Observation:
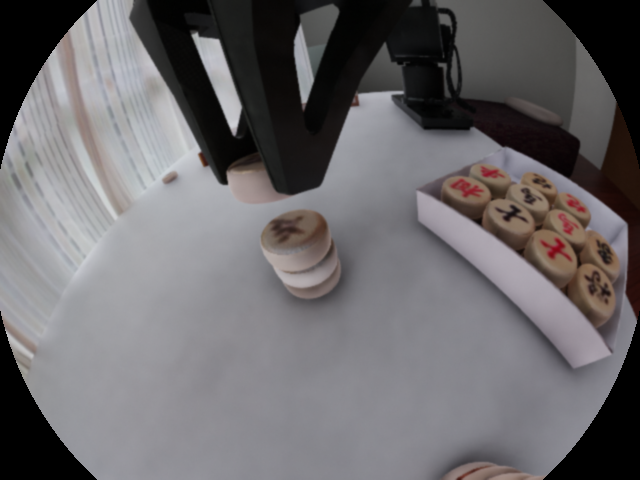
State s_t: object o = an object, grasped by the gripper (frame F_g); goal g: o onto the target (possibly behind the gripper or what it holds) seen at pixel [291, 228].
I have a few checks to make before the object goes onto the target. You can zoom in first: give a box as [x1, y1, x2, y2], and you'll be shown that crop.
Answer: [200, 160, 360, 320]
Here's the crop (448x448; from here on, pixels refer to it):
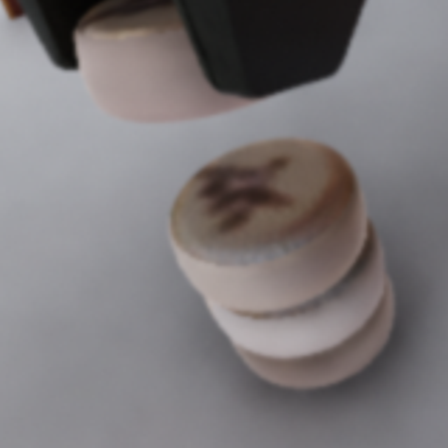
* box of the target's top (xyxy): [166, 133, 353, 263]
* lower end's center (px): (207, 75)
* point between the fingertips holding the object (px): (178, 68)
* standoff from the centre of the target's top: 18.9 mm

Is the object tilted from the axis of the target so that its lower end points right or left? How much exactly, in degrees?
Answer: 6 degrees left

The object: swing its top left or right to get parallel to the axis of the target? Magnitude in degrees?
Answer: 6 degrees left
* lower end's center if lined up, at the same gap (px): (213, 67)
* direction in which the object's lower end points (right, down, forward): [0.12, 0.81, 0.58]
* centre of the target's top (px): (257, 191)

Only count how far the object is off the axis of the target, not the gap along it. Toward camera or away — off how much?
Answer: 1.5 mm toward the camera.

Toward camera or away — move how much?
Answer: 1.5 mm away from the camera.
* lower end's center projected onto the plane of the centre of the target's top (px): (253, 200)

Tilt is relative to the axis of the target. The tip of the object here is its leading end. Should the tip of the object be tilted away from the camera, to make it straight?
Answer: Yes

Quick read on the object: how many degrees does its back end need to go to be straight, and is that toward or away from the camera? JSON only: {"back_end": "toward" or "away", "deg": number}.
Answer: {"back_end": "toward", "deg": 6}
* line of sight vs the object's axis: 70 degrees
